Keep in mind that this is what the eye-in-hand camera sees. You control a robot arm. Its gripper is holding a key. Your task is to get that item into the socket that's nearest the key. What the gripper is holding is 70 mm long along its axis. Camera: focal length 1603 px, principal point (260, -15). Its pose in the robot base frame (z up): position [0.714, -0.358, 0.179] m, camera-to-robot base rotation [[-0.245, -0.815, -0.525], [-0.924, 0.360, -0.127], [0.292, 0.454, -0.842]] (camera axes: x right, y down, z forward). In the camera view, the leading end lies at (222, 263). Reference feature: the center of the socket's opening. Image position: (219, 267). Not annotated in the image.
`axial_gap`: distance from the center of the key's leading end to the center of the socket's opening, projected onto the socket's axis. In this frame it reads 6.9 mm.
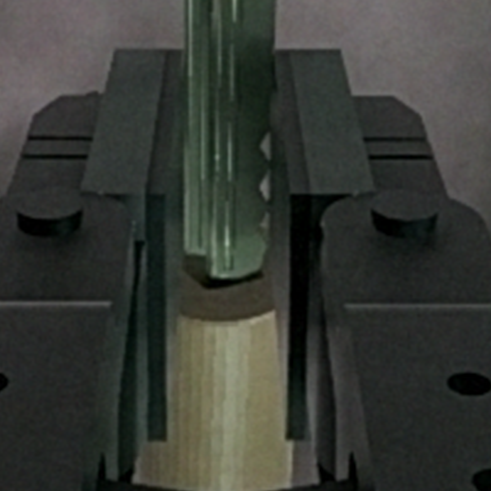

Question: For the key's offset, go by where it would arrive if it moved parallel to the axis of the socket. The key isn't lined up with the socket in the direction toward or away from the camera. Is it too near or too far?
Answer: Too near

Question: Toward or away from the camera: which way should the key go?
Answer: Away from the camera

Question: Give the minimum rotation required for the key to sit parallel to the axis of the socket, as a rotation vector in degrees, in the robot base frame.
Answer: [0, 0, -1]

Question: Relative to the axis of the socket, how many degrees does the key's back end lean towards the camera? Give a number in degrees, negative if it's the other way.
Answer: +0.7

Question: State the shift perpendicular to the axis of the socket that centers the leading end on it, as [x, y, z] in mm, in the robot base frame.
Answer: [-0.6, -2.1, -8.1]

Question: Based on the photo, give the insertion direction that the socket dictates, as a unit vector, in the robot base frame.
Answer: [-0.95, 0.30, 0.00]

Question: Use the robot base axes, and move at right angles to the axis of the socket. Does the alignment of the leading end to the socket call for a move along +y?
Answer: no

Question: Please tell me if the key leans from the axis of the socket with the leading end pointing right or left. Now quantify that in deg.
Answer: right, 0.8 degrees
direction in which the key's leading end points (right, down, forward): [-0.03, 0.88, 0.47]
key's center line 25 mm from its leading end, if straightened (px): (230, 59)
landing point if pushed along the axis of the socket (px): (220, 315)
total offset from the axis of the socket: 8 mm
